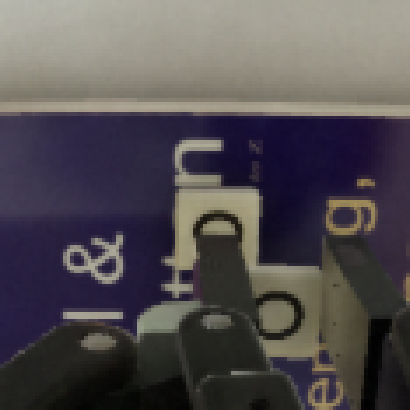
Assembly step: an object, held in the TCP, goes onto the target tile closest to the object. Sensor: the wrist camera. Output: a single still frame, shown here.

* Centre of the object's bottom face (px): (273, 308)
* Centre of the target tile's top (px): (218, 232)
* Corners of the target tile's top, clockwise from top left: (176, 192), (262, 192), (257, 271), (175, 272)
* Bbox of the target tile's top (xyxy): [175, 192, 262, 272]
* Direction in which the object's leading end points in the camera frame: [0.03, -0.27, 0.96]
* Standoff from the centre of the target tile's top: 22.7 mm
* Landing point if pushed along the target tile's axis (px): (258, 267)
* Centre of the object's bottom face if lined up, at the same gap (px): (228, 271)
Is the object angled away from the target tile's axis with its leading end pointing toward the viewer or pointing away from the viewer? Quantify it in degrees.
Can't tell exactly from this view: probably between 5.0° toward and 23.0° away. A closer look or another angle would help.
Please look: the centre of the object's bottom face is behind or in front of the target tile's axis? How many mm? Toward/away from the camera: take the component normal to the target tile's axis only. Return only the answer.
Behind, 11.3 mm
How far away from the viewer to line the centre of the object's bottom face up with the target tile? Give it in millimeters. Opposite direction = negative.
-11.3
